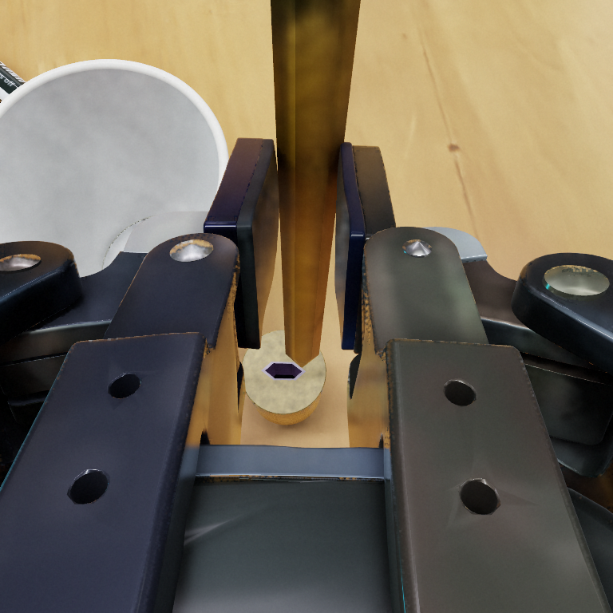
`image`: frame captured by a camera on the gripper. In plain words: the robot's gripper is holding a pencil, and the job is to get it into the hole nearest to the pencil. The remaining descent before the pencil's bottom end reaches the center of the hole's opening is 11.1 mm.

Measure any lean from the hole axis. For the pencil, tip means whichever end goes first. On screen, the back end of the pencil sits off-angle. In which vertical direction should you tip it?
Down

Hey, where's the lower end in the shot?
(301,367)

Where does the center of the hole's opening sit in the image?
(283,371)

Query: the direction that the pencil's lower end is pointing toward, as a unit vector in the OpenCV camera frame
[-0.02, 0.41, 0.91]

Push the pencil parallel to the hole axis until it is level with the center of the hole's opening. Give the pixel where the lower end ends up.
(301,372)

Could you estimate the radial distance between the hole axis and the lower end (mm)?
7 mm
